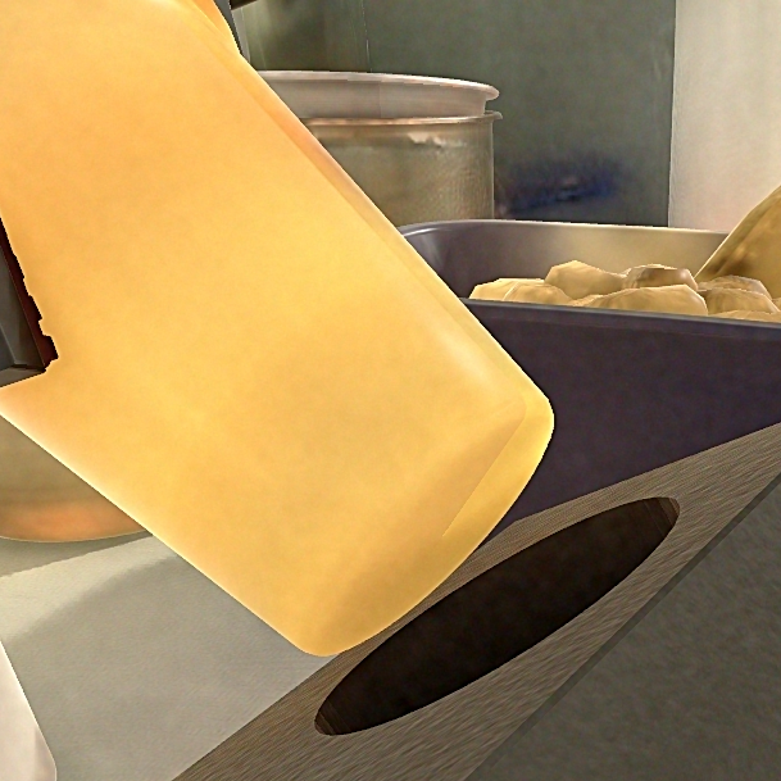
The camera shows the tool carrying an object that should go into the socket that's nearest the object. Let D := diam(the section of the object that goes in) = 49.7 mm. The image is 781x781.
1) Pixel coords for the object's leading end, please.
(441, 537)
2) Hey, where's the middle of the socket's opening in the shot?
(496, 605)
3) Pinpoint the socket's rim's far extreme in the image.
(476, 576)
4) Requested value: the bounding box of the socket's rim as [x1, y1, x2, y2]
[314, 496, 679, 734]
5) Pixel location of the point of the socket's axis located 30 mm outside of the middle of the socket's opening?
(365, 402)
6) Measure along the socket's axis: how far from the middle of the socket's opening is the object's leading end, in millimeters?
11.0 mm
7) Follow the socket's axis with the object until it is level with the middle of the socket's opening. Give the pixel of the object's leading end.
(486, 606)
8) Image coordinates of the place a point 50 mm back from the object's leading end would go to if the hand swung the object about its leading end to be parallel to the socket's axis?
(198, 163)
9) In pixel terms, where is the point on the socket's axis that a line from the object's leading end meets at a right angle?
(451, 534)
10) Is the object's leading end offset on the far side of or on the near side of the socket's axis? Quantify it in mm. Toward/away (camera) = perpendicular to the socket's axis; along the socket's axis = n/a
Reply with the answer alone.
Far side, 3.3 mm
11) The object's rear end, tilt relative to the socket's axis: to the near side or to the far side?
Far side
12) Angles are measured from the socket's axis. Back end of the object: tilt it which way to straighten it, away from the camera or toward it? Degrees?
Toward the camera, 20.4°
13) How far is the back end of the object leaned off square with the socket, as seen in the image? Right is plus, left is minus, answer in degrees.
-13.8°
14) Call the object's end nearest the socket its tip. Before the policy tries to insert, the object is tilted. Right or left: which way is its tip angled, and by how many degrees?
Right, 13.8 degrees
